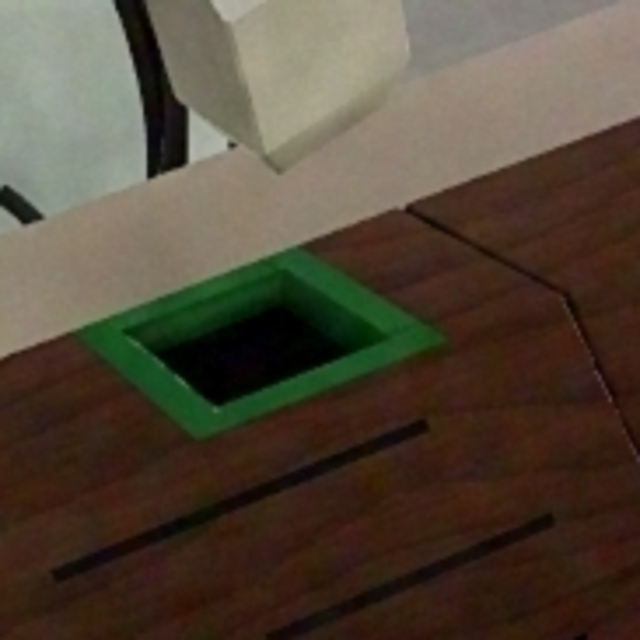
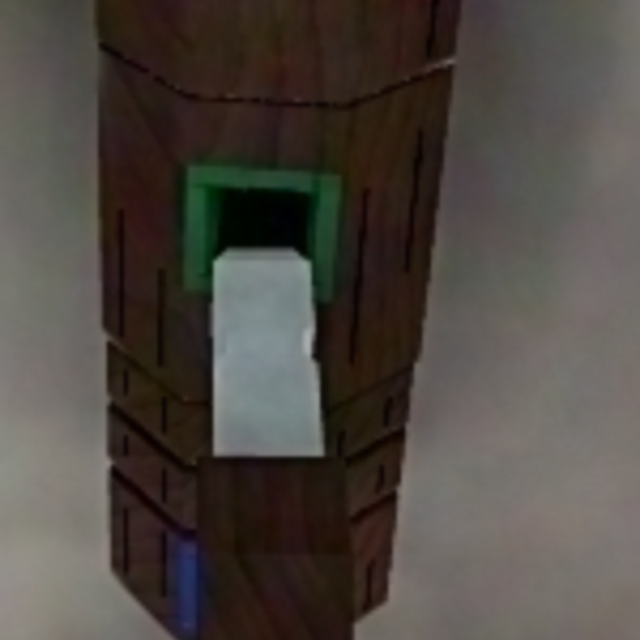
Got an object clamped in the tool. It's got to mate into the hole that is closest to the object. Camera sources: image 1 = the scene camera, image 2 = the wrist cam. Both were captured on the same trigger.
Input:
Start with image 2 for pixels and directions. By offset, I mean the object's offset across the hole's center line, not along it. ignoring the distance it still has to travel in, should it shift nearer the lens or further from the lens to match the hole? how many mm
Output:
further from the lens, 4.6 mm

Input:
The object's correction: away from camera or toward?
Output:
Away from the camera.

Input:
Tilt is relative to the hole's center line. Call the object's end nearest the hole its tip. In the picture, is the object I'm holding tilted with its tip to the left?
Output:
Yes

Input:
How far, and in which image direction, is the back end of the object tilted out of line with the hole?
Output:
6° to the right

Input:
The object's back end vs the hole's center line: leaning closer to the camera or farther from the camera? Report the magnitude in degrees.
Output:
14° farther

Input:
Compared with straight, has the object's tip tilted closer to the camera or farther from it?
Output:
Closer to the camera.
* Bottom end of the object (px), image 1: (298, 120)
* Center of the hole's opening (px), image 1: (250, 334)
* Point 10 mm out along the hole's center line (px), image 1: (242, 213)
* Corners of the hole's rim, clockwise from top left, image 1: (128, 331), (281, 272), (381, 338), (215, 403)
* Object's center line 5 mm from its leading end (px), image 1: (283, 58)
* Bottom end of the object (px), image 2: (259, 270)
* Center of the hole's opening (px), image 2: (260, 234)
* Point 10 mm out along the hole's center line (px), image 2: (255, 275)
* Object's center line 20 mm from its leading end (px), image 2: (264, 398)
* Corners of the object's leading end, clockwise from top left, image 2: (220, 244), (300, 244), (297, 296), (219, 295)
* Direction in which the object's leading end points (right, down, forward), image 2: [0.05, -0.71, 0.71]
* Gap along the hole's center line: 1.56 cm
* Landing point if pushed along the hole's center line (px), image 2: (266, 206)
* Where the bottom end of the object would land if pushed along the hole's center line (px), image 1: (306, 317)
